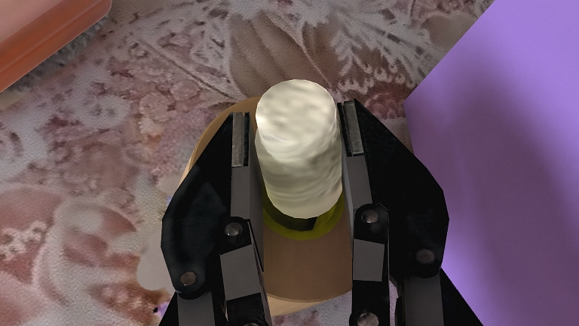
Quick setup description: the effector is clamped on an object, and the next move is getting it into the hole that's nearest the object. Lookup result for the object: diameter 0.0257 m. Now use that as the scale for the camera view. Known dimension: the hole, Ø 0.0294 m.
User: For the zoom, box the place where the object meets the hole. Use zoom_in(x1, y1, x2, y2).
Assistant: zoom_in(200, 10, 440, 250)
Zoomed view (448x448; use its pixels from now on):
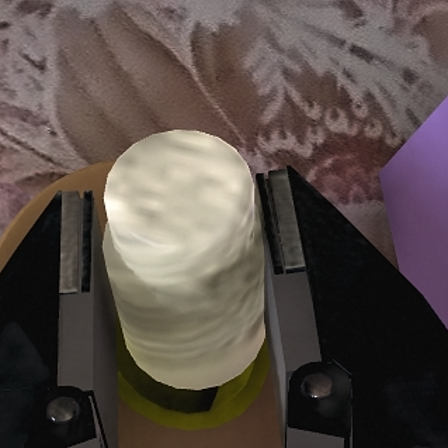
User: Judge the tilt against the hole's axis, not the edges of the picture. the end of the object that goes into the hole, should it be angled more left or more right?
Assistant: left
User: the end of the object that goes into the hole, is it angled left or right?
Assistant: right
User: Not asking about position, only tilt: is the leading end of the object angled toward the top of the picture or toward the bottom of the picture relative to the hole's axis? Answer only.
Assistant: down
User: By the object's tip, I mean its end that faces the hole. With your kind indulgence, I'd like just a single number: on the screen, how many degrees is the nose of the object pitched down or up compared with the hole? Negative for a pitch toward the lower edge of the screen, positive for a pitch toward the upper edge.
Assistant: -7°
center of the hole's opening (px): [183, 336]
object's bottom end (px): [195, 328]
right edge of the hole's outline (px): [256, 345]
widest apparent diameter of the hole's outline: 160 px
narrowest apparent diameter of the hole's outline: 139 px
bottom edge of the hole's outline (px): [183, 413]
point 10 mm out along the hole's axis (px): [202, 317]
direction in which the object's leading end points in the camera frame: [0.08, 0.51, 0.86]
